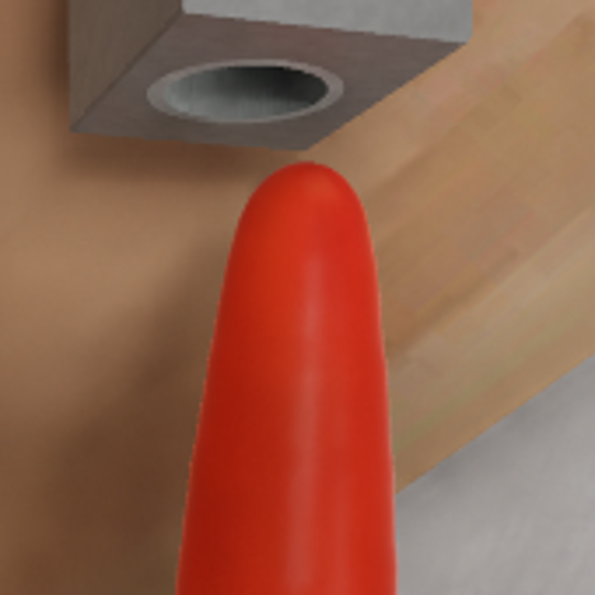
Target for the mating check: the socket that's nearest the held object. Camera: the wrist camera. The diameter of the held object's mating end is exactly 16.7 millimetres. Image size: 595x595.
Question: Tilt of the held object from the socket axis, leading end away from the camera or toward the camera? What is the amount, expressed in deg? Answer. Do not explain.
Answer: 11 degrees toward
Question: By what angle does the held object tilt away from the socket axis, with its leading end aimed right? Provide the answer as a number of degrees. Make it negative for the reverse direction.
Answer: 1
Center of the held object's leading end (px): x=304, y=162
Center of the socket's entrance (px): x=245, y=93
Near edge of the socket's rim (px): x=243, y=65
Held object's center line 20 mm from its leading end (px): x=301, y=337
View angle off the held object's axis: 86 degrees
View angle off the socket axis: 72 degrees
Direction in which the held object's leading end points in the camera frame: [-0.01, -0.98, -0.19]
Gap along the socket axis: 9 mm
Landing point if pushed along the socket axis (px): x=304, y=87
